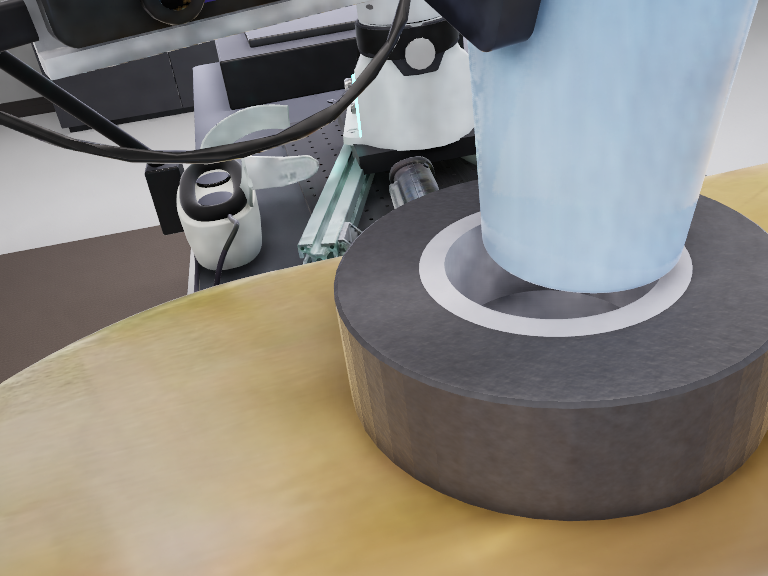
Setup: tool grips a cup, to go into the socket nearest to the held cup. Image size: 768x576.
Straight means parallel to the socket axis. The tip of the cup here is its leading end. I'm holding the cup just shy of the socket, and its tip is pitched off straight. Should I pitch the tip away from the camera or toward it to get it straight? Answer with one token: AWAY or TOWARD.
TOWARD

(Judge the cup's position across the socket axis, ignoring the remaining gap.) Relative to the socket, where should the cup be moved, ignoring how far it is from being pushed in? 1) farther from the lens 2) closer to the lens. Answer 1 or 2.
2

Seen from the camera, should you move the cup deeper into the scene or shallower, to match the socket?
Shallower

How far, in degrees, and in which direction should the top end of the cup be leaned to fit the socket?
3° to the left

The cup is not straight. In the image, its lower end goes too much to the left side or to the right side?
left

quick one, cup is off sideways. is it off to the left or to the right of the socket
to the right

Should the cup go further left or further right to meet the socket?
left

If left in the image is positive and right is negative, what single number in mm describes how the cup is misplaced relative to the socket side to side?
-5 mm
